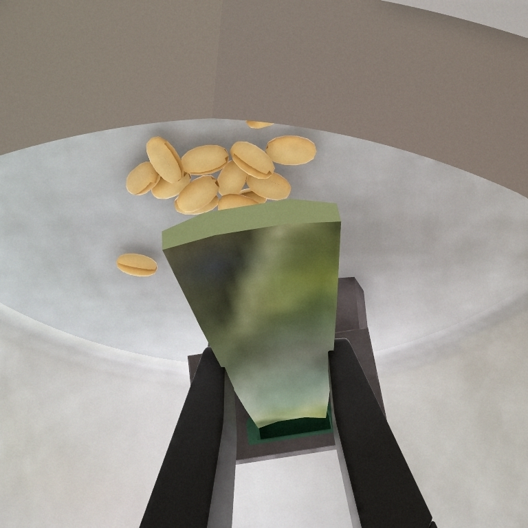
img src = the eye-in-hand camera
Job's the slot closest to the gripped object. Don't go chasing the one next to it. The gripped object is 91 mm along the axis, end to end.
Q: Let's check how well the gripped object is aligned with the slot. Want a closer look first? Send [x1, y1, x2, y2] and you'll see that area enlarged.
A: [190, 300, 370, 480]
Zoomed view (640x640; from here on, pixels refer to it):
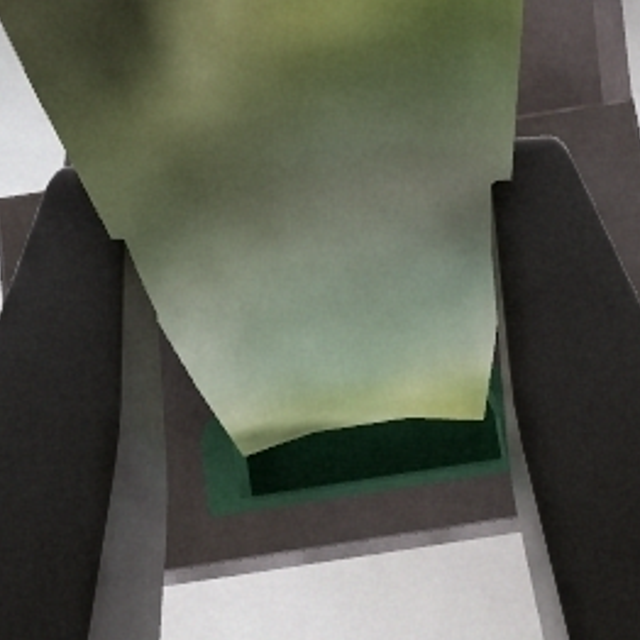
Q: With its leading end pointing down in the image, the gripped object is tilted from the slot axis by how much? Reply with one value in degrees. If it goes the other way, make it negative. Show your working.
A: Leading end at [358, 405]
50 mm back along its center line: [303, 133]
If it were straight, that would be at [314, 314]
The difference has a component of 184.2 px up in the image
At about 19.28 px/mm, that's 184.2 / 19.28 = 9.6 mm
Its rear end leans asin(9.6 / 50) = 11° that way, so its leading end points down in the image
Answer: 11
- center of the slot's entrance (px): [364, 421]
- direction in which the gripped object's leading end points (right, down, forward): [0.10, 0.50, 0.86]
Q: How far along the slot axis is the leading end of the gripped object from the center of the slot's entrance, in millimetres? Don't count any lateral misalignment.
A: Hard to tell when looking along the axis: about 0 to 19 mm. A look from the side would help.
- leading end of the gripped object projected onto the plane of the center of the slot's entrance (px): [365, 420]
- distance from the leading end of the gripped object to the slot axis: 0.1 mm
